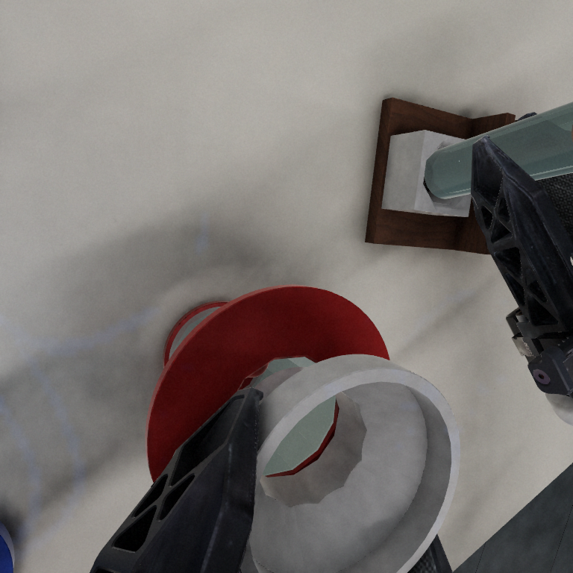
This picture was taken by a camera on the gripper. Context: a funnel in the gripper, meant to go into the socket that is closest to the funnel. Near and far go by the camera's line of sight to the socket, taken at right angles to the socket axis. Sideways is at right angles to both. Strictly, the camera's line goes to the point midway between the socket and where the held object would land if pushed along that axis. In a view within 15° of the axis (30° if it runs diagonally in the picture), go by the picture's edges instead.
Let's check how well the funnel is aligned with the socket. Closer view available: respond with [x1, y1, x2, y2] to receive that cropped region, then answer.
[150, 313, 410, 573]
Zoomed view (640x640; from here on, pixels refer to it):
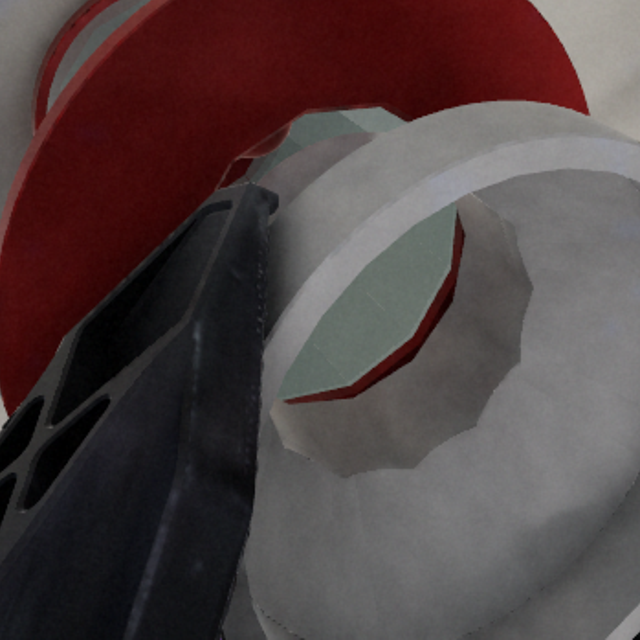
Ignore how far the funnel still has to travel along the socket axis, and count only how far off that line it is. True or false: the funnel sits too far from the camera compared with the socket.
False
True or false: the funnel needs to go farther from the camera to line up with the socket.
True
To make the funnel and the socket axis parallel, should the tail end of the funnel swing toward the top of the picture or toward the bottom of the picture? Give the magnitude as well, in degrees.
up, 1 degree
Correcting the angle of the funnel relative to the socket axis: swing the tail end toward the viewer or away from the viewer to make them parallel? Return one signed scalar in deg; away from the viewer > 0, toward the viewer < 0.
1
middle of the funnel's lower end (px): (344, 273)
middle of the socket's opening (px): (335, 263)
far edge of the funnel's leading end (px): (428, 353)
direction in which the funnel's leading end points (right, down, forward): [-0.43, -0.17, 0.89]
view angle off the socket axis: 38 degrees
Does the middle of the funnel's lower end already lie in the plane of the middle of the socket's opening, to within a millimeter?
no
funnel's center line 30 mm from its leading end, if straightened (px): (475, 399)
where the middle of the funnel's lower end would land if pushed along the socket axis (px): (318, 248)
